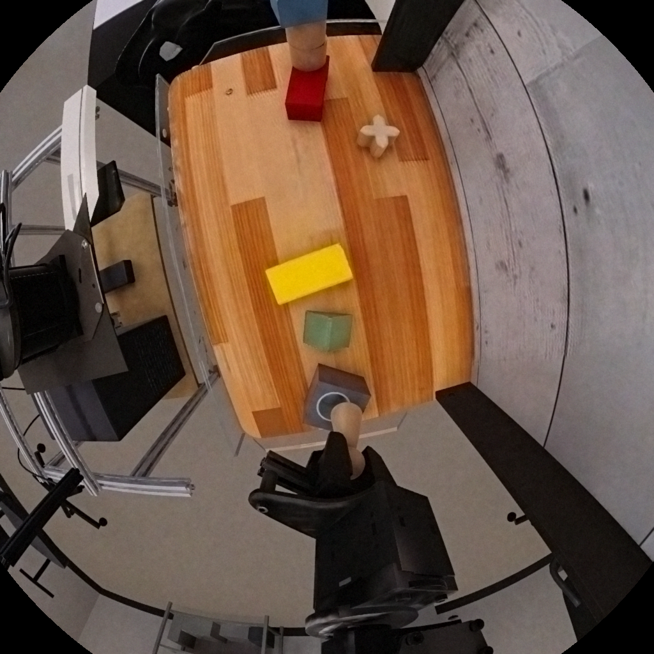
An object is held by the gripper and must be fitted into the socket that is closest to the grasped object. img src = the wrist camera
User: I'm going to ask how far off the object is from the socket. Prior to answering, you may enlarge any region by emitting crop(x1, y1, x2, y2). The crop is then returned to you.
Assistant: crop(280, 370, 390, 480)
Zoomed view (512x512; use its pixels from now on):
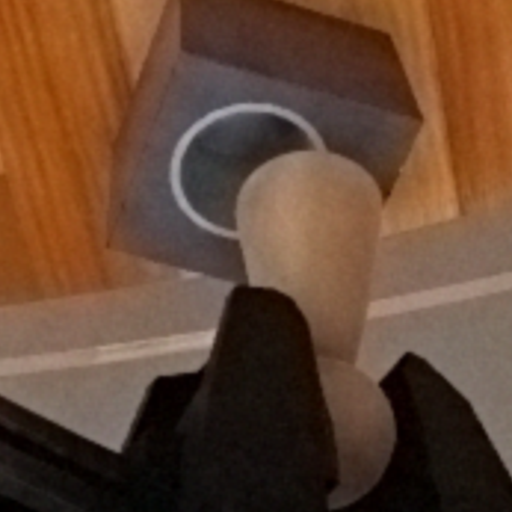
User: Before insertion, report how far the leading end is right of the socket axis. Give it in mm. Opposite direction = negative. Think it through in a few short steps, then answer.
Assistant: Leading end at [309, 210], socket at [250, 173]
Gap along the axis ≈ 18.2 mm
Pushed straight in, it lands at [298, 156]
Its miss has a component of 50.5 px right
Scale that way ≈ 5.76 px/mm
Offset = 50.5 / 5.76 = 8.8 mm
Answer: +8.8
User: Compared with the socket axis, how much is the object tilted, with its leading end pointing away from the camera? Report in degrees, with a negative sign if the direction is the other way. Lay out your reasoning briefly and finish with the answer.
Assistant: If it were straight, the object would be seen about 33° from end-on
It's seen about 36° from end-on
Its rear end leans 36 - 33 = 3° away from the camera, so its leading end points toward the camera
Answer: -3
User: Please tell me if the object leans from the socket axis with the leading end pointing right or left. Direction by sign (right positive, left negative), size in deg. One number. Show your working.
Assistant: Leading end at [309, 210]
30 mm back along its center line: [313, 331]
If it were straight, that would be at [330, 320]
The difference has a component of 18.3 px left
At about 7.11 px/mm, that's 18.3 / 7.11 = 2.6 mm
Its rear end leans asin(2.6 / 30) = 5° that way, so its leading end points right
Answer: +5
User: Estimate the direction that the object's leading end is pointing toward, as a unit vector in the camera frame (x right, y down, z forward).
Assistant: [0.04, -0.30, 0.95]
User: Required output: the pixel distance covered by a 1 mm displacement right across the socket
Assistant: 5.8
